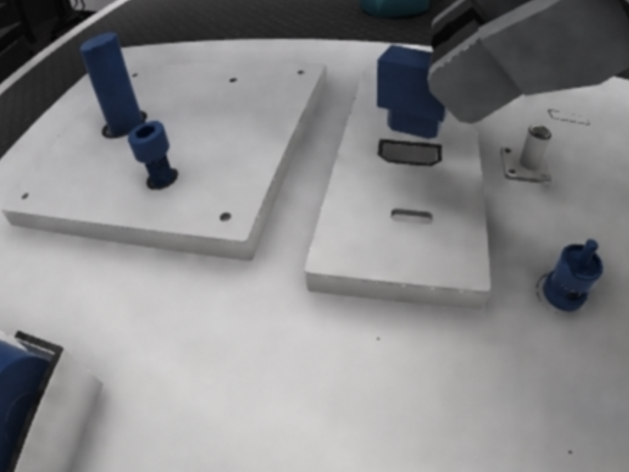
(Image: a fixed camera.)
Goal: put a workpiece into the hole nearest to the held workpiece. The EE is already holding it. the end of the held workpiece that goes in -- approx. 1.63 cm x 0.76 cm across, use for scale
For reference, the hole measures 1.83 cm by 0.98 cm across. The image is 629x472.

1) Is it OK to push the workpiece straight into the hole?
Not yet. Twist the workpiece 15° anticlockwise, as seen from its upper end. Then slide it straight in.
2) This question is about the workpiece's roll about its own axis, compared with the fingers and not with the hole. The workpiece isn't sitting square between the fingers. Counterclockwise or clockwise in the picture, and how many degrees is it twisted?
Clockwise, 14°
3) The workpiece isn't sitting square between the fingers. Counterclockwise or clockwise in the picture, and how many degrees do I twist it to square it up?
Counterclockwise, 14°
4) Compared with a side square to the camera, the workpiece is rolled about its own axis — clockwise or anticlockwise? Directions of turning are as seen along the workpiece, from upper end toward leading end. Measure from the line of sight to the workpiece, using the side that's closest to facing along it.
Clockwise
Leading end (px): (413, 128)
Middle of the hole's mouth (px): (410, 152)
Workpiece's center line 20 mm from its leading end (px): (417, 72)
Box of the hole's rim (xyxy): [382, 141, 437, 163]
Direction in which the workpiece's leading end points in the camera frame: [0.00, 0.66, 0.75]
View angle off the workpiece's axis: 56°
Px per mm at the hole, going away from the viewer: 1.8
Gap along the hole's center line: 10 mm
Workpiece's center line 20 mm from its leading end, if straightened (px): (418, 72)
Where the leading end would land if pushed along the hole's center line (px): (411, 152)
